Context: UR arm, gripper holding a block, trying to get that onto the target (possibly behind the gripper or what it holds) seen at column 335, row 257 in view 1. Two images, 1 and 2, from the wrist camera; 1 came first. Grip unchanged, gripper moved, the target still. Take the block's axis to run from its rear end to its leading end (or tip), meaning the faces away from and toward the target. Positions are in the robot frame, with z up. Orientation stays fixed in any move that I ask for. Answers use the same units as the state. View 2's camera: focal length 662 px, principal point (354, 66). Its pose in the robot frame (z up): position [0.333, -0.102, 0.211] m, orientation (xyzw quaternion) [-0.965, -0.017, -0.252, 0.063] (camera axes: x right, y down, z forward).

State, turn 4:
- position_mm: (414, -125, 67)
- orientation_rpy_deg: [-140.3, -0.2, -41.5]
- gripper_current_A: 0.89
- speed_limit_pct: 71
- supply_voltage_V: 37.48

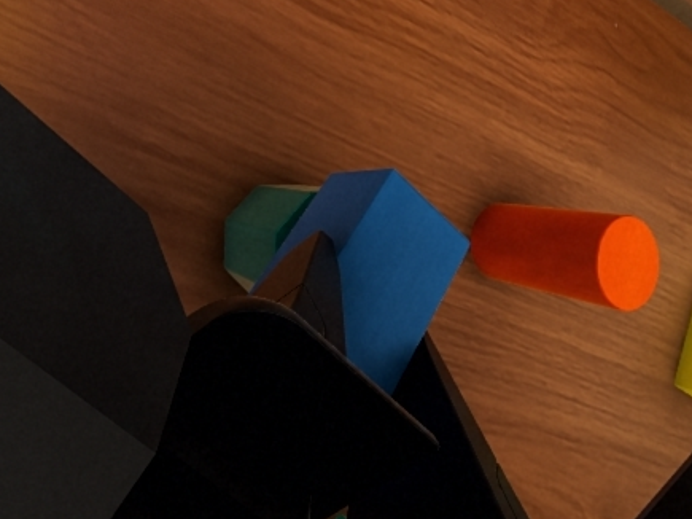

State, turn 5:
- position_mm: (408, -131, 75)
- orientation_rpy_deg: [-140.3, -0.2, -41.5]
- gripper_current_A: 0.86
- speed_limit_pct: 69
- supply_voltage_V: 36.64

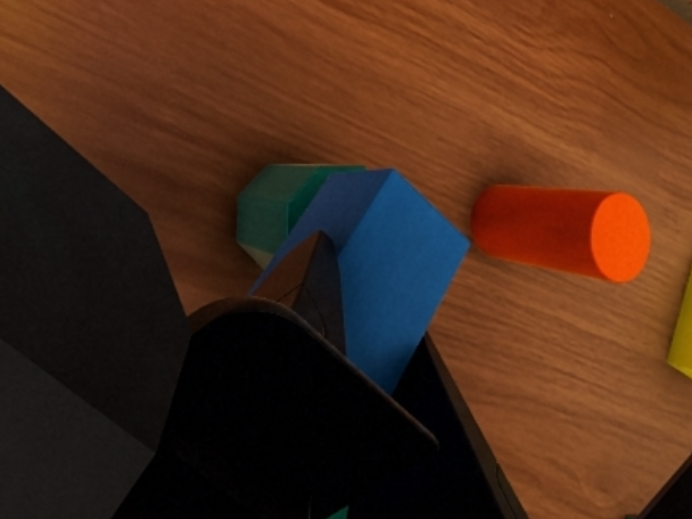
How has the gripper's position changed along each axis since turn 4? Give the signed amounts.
(-6, -6, 8)
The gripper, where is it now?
(408, -131, 75)
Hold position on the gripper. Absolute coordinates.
(408, -131, 75)
